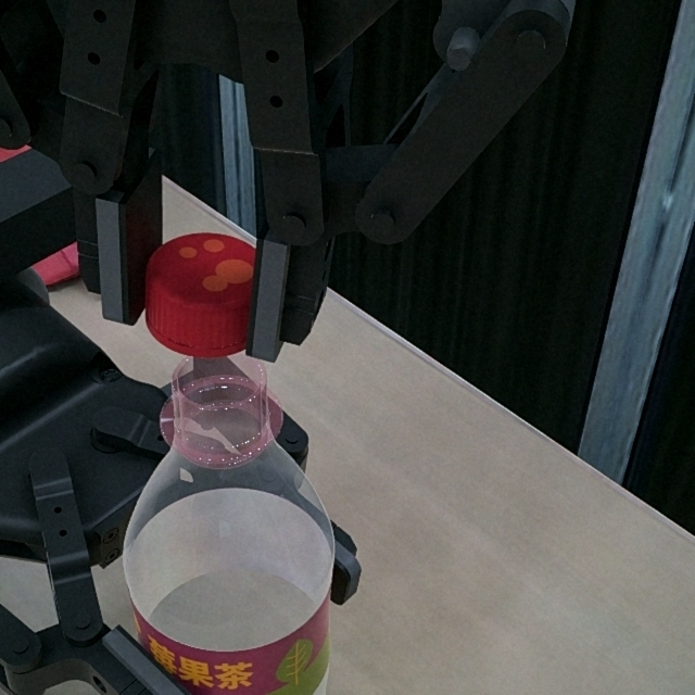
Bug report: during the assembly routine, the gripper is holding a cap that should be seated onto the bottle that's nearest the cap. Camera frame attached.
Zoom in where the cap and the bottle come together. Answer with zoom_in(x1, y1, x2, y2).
zoom_in(60, 150, 380, 470)
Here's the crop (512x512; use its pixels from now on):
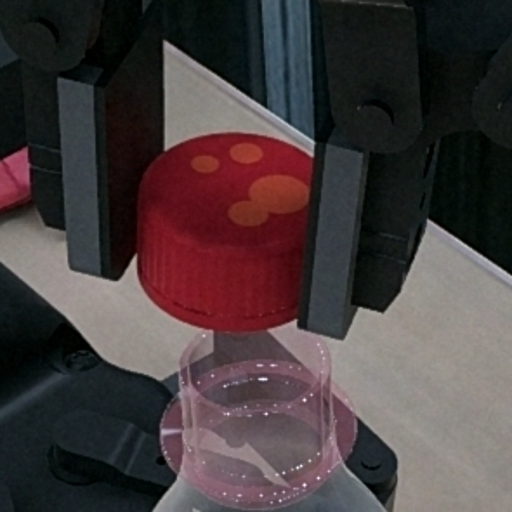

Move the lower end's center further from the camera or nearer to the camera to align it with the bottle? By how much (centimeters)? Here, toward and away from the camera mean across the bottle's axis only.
Further, 0.46 cm

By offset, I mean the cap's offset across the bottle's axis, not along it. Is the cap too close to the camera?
Yes.

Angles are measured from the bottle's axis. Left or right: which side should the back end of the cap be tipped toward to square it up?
Left

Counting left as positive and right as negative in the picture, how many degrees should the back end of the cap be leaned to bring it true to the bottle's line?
6°

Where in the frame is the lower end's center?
(234, 267)

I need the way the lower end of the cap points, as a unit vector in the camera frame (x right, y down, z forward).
[-0.11, 0.73, 0.67]

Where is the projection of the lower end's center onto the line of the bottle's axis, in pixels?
(244, 247)

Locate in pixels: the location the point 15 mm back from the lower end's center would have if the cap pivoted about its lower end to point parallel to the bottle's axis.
(227, 189)

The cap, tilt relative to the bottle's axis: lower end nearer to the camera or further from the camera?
Further

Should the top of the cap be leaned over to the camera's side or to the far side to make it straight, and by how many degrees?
To the far side, 2 degrees.

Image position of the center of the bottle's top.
(254, 362)

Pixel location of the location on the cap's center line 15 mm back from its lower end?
(237, 190)

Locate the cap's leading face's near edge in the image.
(240, 334)
